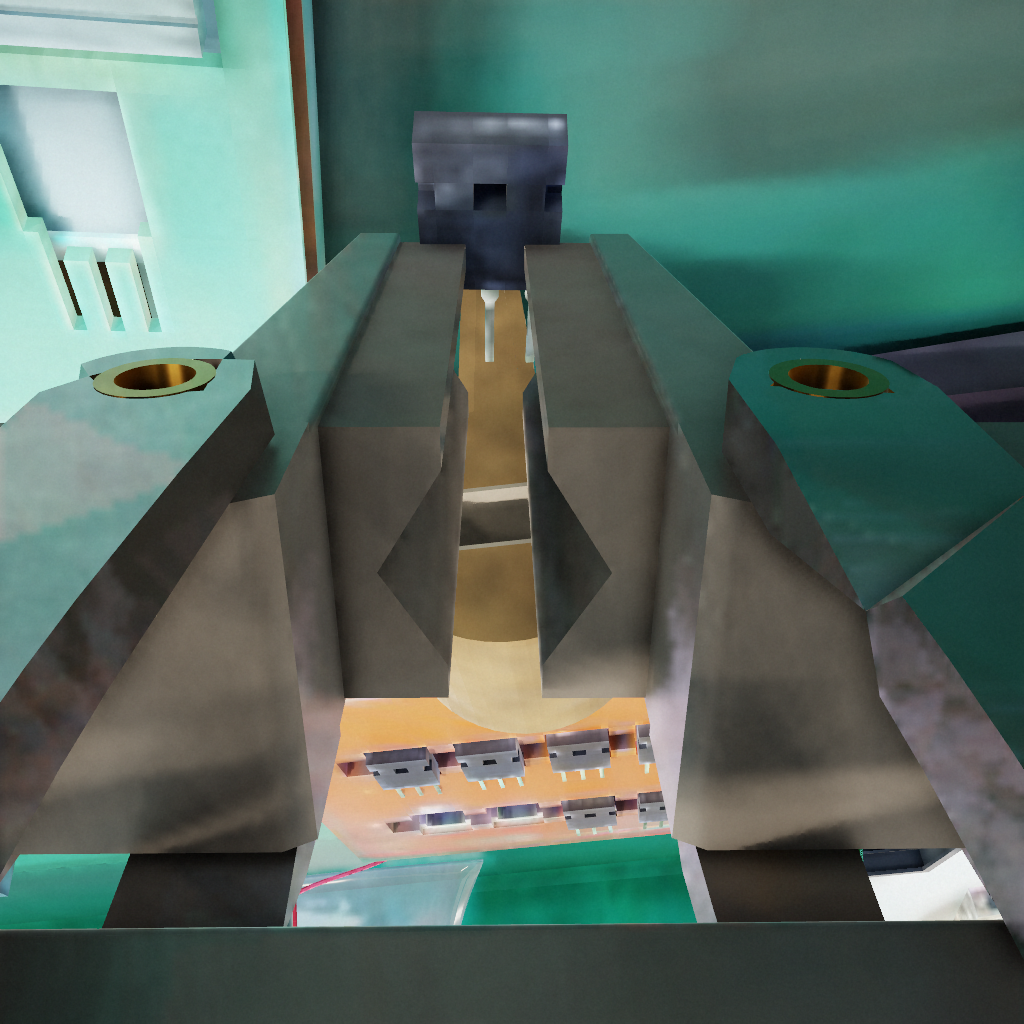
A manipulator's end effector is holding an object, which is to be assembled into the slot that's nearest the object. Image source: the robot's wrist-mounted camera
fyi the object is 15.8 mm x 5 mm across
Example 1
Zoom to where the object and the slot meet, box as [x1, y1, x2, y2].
[210, 0, 790, 580]
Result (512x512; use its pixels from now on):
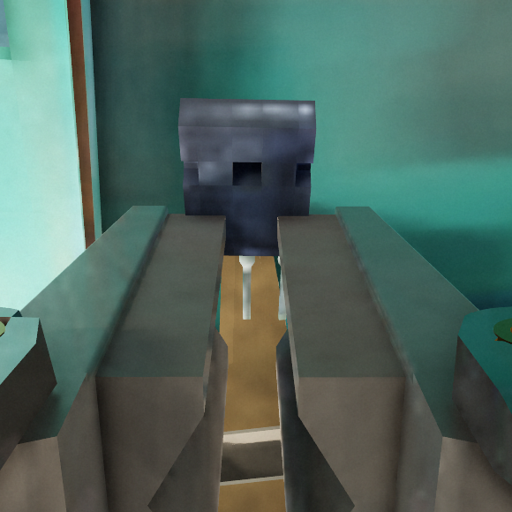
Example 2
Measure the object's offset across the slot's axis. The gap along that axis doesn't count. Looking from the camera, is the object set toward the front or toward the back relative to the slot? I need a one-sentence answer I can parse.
It is set toward the back.
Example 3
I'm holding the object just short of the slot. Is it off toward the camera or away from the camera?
It's off away from the camera.
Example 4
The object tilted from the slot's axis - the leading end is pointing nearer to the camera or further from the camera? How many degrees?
further, 4 degrees
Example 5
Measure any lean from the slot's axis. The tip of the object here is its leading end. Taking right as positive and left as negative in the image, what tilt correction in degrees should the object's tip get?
7°
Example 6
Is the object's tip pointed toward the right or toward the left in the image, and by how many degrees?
Toward the left, 7°
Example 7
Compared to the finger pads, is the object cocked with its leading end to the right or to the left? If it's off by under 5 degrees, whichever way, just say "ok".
ok
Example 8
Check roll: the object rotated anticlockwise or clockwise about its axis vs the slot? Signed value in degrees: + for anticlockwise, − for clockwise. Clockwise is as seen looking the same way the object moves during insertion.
-4
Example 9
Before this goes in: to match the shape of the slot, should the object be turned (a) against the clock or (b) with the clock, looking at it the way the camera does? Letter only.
a
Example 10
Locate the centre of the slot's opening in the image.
(261, 453)
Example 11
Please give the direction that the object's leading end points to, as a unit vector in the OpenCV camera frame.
[-0.02, 0.51, 0.86]
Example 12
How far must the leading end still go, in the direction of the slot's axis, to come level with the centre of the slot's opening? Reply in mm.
18 mm
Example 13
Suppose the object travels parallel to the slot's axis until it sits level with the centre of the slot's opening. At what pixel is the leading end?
(259, 390)
